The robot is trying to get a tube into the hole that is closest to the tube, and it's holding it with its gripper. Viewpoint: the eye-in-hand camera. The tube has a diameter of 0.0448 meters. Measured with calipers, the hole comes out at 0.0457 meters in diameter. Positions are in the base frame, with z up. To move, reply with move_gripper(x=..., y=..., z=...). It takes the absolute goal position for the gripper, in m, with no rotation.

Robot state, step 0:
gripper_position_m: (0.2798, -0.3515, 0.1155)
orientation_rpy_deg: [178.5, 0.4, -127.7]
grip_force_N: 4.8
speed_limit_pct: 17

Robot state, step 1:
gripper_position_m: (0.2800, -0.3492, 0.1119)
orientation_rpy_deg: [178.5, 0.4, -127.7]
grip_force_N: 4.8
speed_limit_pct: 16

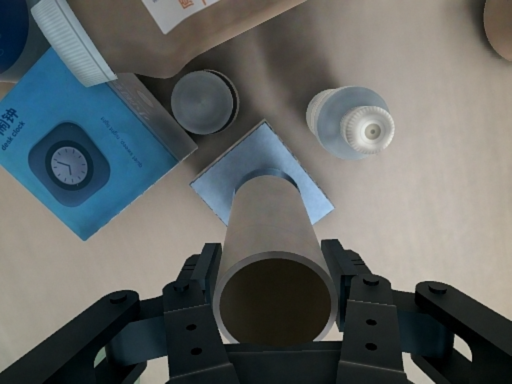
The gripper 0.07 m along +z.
move_gripper(x=0.2800, y=-0.3492, z=0.1819)
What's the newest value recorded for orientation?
[178.5, 0.4, -127.7]
